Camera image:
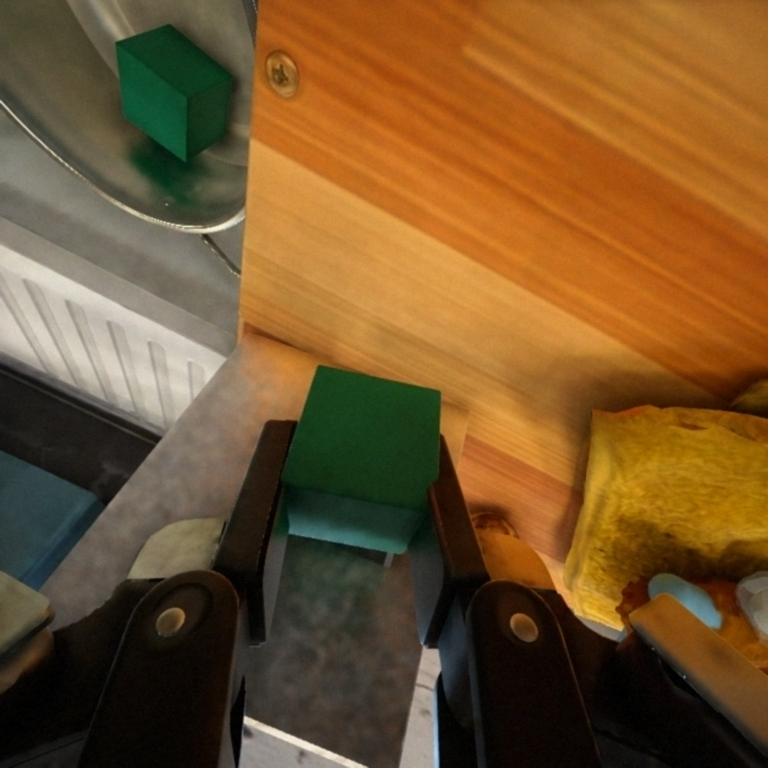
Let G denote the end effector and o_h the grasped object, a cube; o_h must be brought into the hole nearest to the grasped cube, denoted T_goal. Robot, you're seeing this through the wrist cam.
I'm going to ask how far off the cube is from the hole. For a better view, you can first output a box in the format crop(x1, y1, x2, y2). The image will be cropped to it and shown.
crop(210, 380, 480, 650)
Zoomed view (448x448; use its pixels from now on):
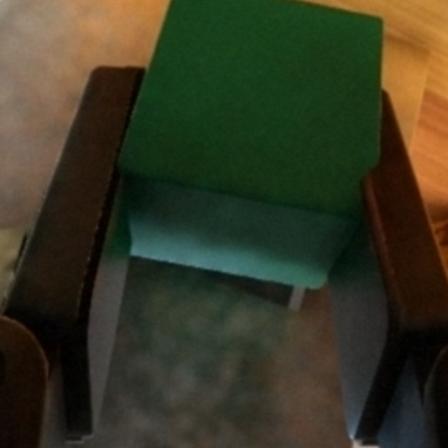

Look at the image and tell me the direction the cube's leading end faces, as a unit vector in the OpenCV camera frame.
[-0.18, 0.61, 0.77]

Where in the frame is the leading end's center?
(239, 177)

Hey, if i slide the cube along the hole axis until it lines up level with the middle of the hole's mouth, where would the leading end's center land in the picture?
(236, 189)

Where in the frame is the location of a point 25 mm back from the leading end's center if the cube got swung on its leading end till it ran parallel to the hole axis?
(259, 101)

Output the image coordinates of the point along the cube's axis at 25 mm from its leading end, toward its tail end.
(262, 99)

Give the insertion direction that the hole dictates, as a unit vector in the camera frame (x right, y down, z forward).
[-0.17, 0.60, 0.78]

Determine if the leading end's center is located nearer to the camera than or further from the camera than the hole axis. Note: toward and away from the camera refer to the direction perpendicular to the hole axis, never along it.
nearer

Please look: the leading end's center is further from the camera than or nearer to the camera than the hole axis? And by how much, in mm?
nearer, 0.8 mm

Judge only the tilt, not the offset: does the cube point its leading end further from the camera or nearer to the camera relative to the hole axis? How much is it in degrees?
nearer, 1°

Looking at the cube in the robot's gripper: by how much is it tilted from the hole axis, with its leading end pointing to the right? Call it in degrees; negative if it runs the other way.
-1

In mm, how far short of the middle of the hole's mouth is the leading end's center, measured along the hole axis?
4.8 mm

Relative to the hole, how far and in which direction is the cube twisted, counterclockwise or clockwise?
It's twisted 10° counterclockwise.

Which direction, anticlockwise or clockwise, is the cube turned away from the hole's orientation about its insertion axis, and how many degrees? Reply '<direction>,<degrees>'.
anticlockwise,10

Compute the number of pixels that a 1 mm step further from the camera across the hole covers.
5.8

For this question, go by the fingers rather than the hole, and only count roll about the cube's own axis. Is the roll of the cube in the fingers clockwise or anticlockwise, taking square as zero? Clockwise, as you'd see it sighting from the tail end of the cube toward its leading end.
clockwise

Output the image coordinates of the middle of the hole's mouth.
(238, 184)
